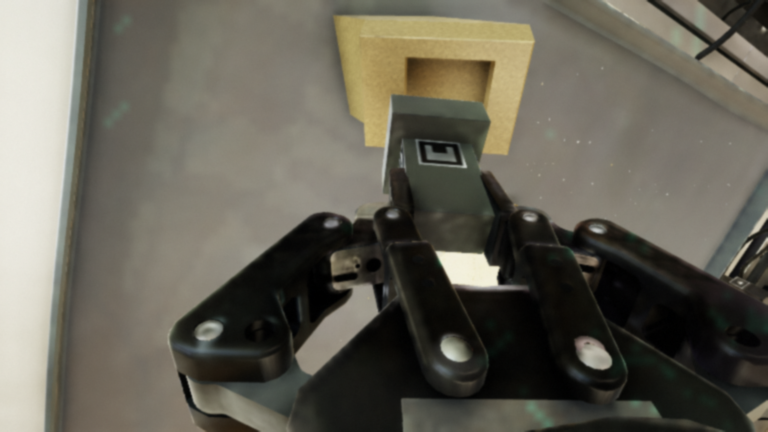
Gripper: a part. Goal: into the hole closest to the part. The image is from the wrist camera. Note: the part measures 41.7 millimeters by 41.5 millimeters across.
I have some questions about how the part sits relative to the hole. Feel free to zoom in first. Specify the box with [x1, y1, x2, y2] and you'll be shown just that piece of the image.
[310, 10, 610, 310]
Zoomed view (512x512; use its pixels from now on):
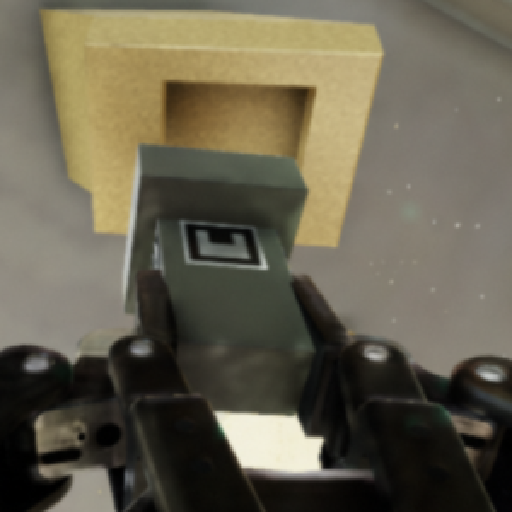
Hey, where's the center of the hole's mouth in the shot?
(231, 153)
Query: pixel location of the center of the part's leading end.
(203, 220)
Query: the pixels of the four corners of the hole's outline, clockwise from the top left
(162, 80), (317, 86), (293, 217), (159, 209)
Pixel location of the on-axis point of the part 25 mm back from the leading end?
(213, 269)
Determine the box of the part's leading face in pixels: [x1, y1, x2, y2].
[122, 142, 294, 286]
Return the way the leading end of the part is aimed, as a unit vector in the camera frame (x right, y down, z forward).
[-0.02, -0.64, 0.77]
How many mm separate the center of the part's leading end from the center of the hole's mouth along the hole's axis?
35.5 mm
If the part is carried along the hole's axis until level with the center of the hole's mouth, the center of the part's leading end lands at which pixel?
(208, 155)
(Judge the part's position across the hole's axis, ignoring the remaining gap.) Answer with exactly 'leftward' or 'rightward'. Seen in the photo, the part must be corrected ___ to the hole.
rightward
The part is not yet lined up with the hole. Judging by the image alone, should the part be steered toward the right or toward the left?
Toward the right
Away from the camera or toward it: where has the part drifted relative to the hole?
Away from it
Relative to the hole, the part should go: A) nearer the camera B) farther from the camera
A
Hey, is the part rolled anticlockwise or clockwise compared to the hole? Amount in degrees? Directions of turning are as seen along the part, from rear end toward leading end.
Clockwise, 6 deg
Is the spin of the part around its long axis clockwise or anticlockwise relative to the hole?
Clockwise
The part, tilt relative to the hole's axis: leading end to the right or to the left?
Left
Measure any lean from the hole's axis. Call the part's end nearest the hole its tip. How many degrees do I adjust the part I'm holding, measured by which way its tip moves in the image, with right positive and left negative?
8°
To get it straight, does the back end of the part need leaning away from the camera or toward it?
Away from the camera
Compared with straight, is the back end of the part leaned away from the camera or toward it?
Toward the camera
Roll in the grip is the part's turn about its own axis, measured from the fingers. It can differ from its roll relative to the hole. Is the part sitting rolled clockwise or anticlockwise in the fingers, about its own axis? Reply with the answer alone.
Clockwise
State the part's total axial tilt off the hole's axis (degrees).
9 deg
